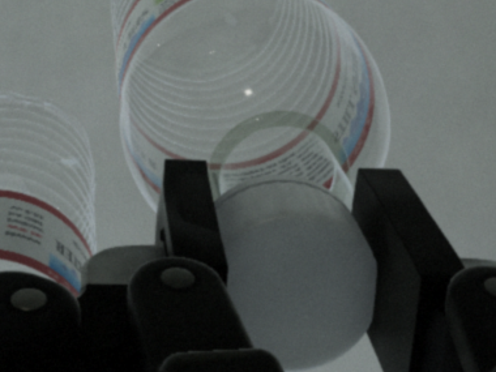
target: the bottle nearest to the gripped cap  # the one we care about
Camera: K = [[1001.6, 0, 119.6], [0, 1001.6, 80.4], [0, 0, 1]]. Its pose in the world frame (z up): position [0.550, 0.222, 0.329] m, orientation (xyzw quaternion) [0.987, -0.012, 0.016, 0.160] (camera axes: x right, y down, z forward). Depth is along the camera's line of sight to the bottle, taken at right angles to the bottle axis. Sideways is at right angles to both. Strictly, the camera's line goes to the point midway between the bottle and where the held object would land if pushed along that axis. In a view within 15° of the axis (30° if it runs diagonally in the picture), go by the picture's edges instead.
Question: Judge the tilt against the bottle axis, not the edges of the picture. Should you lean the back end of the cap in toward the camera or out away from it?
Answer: away
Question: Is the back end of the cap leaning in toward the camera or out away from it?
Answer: toward
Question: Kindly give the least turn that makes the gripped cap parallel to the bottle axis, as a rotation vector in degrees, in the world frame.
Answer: [3, 1, 0]
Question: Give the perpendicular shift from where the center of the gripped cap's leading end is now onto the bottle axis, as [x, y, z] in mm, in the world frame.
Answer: [8.4, -5.3, 0.0]
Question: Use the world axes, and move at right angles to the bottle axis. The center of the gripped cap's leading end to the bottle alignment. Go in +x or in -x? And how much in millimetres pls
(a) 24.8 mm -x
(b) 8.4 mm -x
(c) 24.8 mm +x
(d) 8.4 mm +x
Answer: d
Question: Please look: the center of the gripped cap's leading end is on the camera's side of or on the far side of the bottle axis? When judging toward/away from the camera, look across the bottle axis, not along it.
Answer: camera's side
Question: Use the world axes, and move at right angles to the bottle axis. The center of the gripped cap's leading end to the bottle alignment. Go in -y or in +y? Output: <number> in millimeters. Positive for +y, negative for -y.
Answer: -5.3
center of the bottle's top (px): (278, 180)
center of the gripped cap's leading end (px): (275, 254)
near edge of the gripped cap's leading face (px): (244, 181)
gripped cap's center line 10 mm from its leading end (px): (286, 282)
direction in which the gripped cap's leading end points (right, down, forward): [-0.02, -0.27, 0.96]
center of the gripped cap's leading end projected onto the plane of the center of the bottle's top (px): (238, 157)
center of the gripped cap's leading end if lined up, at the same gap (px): (324, 281)
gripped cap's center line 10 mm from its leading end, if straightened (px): (287, 285)
